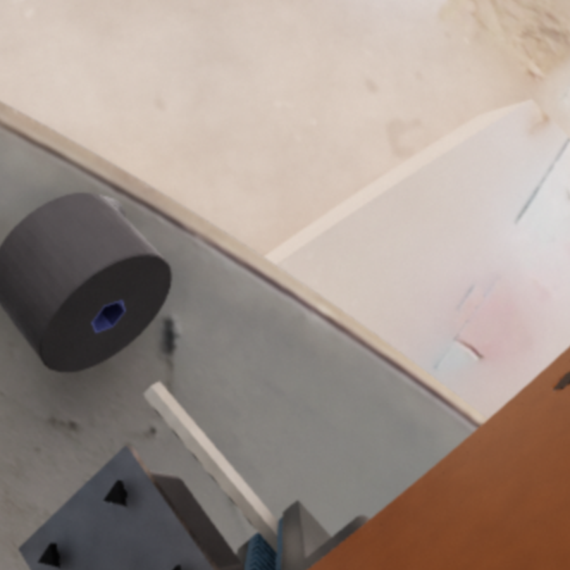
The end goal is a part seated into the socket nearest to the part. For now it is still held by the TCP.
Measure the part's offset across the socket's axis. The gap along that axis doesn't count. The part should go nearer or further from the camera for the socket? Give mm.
Nearer, 3.4 mm.
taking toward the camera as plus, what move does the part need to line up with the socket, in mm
+3.4 mm
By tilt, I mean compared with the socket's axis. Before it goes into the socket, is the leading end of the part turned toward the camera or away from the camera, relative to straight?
toward
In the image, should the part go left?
No
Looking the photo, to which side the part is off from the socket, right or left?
Left
